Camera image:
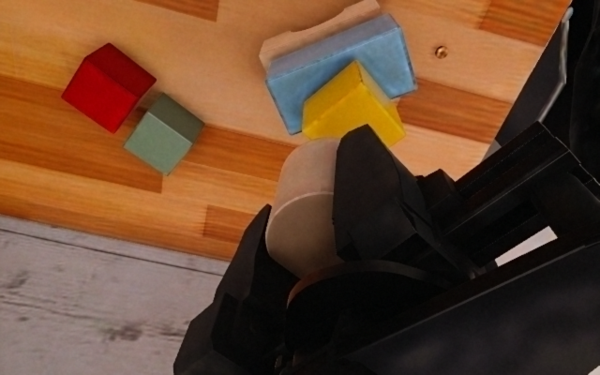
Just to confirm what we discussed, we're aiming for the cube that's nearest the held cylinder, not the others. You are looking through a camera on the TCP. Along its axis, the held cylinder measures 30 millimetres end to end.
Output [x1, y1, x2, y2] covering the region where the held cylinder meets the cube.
[200, 0, 520, 320]
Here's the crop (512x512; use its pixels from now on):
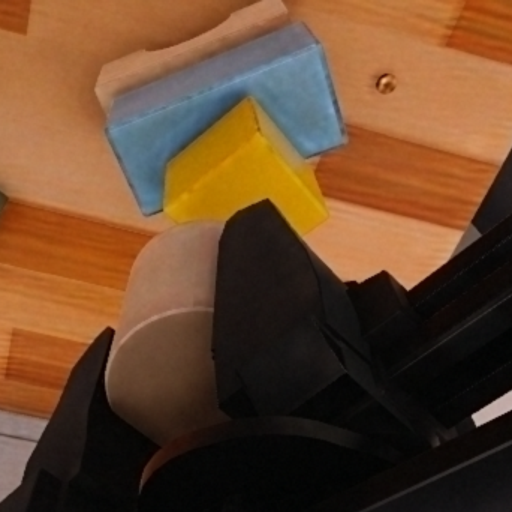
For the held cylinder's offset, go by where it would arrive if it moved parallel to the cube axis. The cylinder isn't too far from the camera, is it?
No, it isn't.
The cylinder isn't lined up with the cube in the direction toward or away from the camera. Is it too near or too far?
Too near
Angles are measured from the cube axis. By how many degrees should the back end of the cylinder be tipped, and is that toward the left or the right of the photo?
2°, toward the right.
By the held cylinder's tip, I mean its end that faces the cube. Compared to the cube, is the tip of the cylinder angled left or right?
Right.
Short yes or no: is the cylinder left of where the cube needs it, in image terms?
Yes
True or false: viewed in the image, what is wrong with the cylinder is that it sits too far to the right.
False
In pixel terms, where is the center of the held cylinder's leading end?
[207, 288]
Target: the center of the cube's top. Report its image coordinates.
[246, 214]
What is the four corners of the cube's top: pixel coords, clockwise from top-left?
[161, 211], [259, 131], [332, 218], [235, 287]
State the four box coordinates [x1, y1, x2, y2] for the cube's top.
[161, 131, 332, 287]
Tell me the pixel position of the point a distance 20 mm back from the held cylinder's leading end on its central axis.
[205, 351]
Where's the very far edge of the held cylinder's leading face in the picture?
[215, 352]
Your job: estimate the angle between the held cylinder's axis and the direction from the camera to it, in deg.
30 degrees
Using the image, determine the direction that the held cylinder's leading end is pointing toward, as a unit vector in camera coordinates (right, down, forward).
[0.08, -0.52, 0.85]
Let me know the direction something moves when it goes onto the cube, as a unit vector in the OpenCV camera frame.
[0.03, -0.55, 0.84]
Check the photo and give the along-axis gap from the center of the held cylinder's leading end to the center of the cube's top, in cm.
4.03 cm
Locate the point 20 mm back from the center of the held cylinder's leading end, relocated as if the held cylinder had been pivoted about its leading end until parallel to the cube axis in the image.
[210, 355]
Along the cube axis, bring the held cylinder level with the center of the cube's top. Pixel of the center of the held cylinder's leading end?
[203, 197]
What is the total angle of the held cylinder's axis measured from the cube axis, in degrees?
3 degrees
